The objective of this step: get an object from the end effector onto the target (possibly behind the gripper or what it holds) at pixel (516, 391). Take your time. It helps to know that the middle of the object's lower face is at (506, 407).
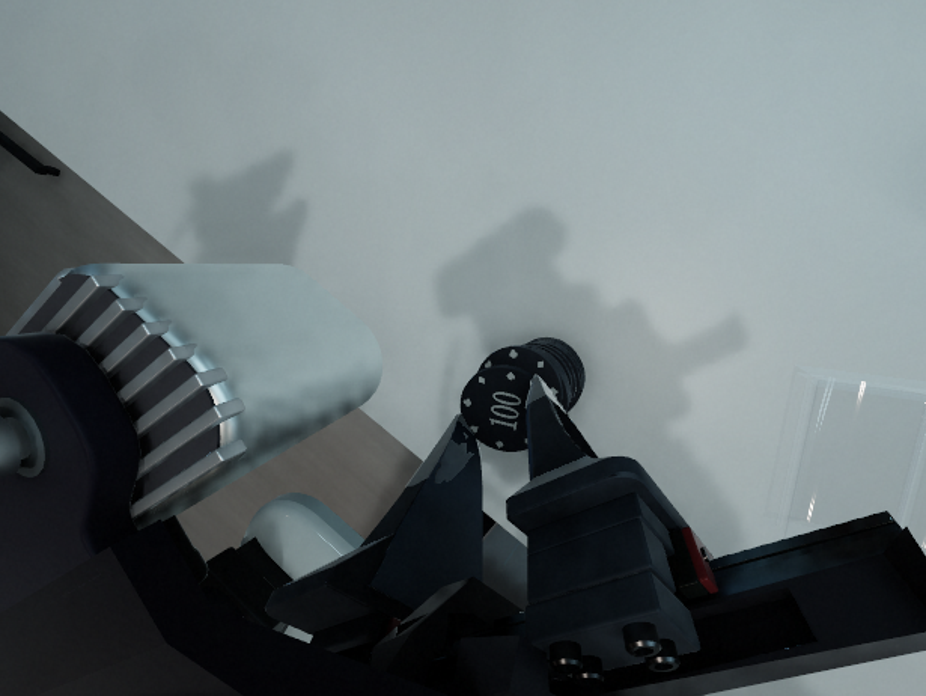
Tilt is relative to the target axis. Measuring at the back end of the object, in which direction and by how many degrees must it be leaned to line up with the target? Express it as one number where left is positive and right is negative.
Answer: +7°

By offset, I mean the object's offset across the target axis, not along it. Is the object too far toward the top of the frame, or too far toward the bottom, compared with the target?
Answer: Too far toward the bottom

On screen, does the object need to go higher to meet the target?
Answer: Yes

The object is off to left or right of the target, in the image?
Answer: Left

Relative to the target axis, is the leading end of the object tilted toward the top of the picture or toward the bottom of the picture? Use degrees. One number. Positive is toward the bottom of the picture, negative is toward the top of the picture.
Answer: -10

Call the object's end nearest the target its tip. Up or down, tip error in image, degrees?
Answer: Up 10°

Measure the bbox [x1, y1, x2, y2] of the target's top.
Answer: [474, 346, 561, 435]

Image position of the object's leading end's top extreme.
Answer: (504, 364)

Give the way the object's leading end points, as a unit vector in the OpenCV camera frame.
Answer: [0.19, -0.31, 0.93]

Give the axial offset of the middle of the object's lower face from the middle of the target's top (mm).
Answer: 4.9

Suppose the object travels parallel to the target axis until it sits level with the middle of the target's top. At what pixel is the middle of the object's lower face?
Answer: (510, 404)
